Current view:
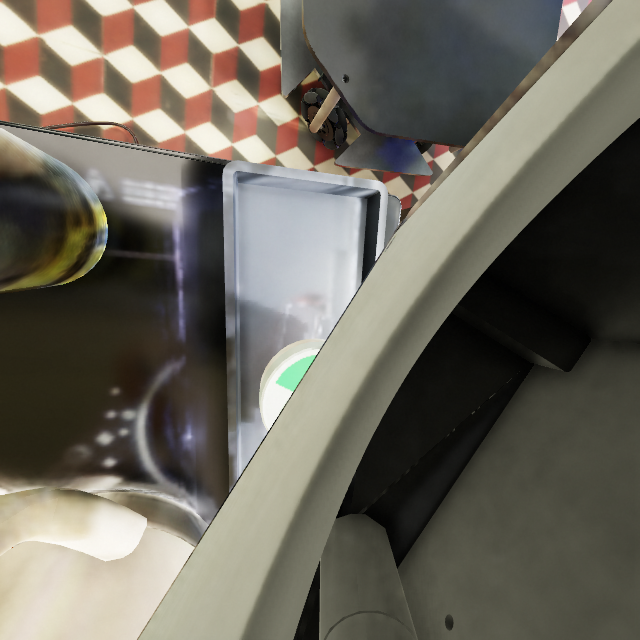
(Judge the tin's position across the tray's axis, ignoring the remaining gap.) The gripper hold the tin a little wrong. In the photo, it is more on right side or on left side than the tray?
Left side
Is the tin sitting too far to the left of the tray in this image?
Yes
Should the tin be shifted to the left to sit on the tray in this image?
No
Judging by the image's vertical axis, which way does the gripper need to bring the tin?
Down
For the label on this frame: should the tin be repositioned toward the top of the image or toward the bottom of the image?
Bottom
